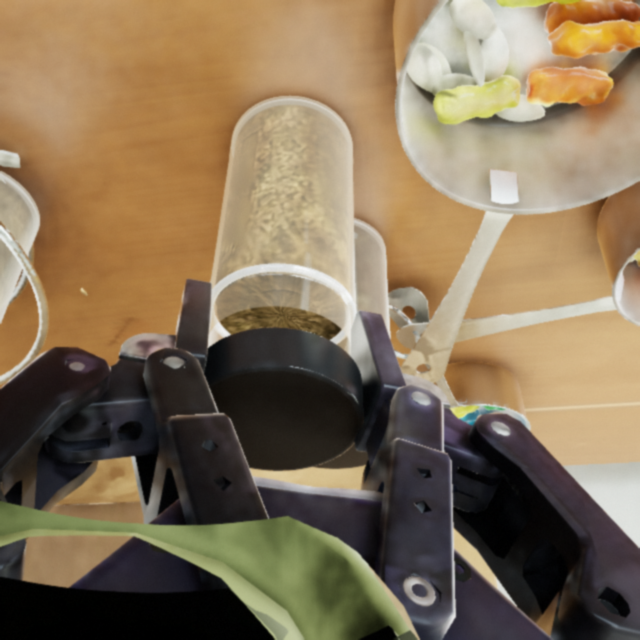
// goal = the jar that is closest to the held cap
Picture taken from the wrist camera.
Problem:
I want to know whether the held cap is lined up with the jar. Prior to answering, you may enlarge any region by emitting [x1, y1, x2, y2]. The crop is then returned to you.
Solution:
[160, 140, 450, 430]
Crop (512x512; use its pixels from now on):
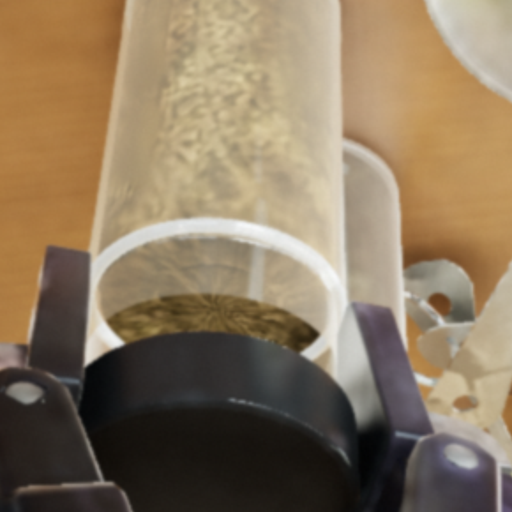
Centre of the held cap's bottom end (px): (207, 433)
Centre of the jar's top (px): (214, 315)
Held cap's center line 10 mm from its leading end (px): (204, 487)
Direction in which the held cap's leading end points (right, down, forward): [0.00, -0.71, 0.70]
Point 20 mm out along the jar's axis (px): (207, 421)
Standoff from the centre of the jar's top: 23.3 mm
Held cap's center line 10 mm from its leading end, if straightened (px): (203, 493)
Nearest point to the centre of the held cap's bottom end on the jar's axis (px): (206, 440)
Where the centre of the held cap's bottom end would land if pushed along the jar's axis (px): (215, 308)
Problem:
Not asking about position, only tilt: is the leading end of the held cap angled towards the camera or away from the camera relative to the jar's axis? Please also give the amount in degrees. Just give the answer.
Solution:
Away, 8.3°
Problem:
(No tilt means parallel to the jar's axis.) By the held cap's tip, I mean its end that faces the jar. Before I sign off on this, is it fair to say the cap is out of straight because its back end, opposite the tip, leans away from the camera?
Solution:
No
